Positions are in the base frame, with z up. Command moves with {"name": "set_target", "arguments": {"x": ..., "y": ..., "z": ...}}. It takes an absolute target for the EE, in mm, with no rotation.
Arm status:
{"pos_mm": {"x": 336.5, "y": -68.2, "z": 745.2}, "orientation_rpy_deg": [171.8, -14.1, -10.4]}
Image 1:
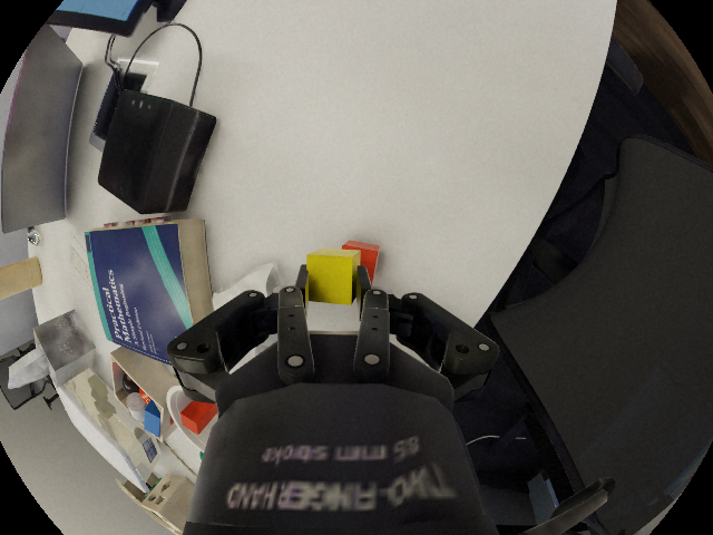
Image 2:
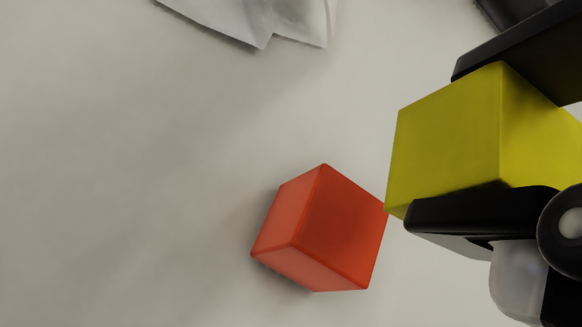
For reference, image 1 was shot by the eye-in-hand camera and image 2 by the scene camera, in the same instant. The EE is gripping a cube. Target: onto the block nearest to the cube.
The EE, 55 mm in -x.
{"name": "set_target", "arguments": {"x": 281.5, "y": -68.2, "z": 745.2}}
